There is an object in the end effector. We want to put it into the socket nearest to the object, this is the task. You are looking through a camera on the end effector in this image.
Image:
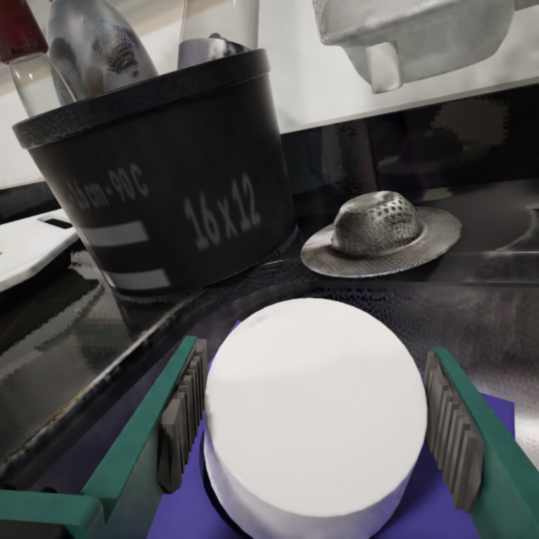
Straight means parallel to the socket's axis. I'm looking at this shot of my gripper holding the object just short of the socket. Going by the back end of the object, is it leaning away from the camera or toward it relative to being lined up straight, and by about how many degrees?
Toward the camera, 16°
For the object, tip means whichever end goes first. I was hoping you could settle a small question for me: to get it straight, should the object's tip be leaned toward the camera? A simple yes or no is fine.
Yes
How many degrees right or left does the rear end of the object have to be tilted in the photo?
2° left.
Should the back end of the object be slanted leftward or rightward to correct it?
It should be slanted leftward.
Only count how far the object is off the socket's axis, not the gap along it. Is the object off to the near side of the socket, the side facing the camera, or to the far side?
near
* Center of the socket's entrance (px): (297, 445)
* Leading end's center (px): (306, 435)
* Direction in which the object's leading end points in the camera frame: [0.01, 0.58, 0.81]
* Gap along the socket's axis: 16.2 mm
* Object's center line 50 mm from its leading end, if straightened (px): (313, 351)
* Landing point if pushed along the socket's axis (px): (304, 456)
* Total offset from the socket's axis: 5.8 mm
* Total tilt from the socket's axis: 16°
